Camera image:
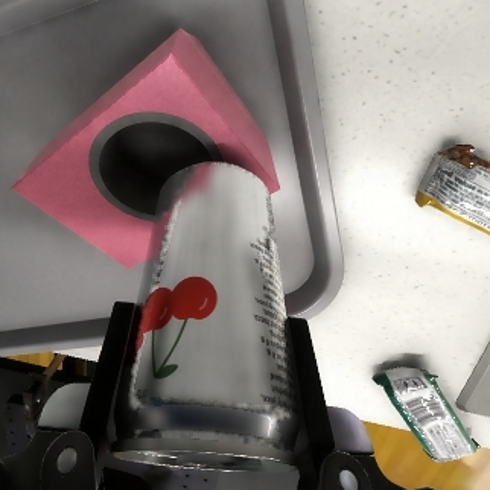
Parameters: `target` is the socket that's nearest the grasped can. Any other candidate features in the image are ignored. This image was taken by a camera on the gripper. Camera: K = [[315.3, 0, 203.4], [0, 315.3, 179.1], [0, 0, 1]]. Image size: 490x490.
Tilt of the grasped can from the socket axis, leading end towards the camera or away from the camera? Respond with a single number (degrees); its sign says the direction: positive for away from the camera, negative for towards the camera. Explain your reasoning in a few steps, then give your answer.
If it were straight, the grasped can would be seen about 40° from end-on
It's seen about 47° from end-on
Its rear end leans 47 - 40 = 7° away from the camera, so its leading end points towards the camera
=> -7
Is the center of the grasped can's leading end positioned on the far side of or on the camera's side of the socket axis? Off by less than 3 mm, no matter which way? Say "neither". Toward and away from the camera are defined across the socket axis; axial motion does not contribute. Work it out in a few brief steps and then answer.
Leading end at [214, 194], socket at [157, 174]
Gap along the axis ≈ 6.3 mm
Pushed straight in, it lands at [214, 187]
Its miss has a component of 6.3 px away from the camera
Scale that way ≈ 1.47 px/mm
Offset = 6.3 / 1.47 = 4.3 mm
=> Far side
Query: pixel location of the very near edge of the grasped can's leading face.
[222, 160]
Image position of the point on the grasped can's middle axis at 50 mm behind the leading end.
[211, 282]
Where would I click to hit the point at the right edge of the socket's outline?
[214, 180]
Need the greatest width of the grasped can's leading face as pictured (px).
92 px
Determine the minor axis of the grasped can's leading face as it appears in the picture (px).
62 px
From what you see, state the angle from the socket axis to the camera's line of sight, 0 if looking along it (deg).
38 degrees
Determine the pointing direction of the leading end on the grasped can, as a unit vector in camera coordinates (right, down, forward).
[0.05, -0.70, 0.71]
